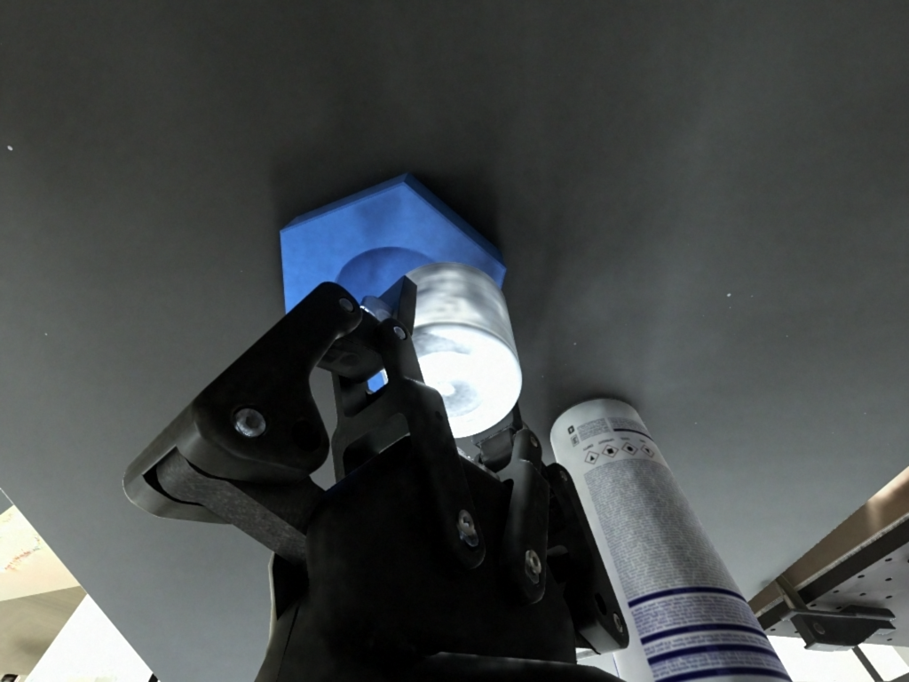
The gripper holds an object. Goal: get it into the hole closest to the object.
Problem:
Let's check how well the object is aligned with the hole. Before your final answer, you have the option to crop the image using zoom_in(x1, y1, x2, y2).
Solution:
zoom_in(260, 70, 620, 430)
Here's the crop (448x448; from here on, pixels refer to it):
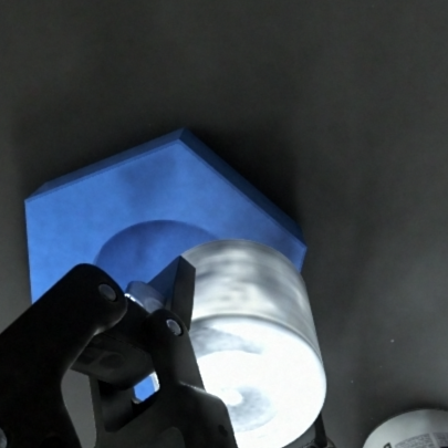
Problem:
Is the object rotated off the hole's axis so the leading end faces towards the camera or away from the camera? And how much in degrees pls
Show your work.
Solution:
Leading end at [226, 308]
50 mm back along its center line: [224, 398]
If it were straight, that would be at [223, 391]
The difference has a component of 6.7 px away from the camera
At about 2.55 px/mm, that's 6.7 / 2.55 = 2.6 mm
Its back end leans asin(2.6 / 50) = 3° that way, so its leading end points towards the camera
Final answer: Towards, 3°
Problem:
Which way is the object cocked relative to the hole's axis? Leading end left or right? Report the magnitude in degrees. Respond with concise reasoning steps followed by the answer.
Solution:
Leading end at [226, 308]
50 mm back along its center line: [224, 398]
If it were straight, that would be at [223, 391]
The difference has a component of 2.4 px right
At about 3.28 px/mm, that's 2.4 / 3.28 = 0.7 mm
Its back end leans asin(0.7 / 50) = 1° that way, so its leading end points left
Final answer: Left, 1°
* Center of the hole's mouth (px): [163, 295]
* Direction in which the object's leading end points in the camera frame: [-0.01, -0.59, 0.80]
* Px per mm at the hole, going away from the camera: 2.3
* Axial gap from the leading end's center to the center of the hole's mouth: 2.4 mm
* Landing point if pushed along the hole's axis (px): [226, 305]
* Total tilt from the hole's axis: 3°
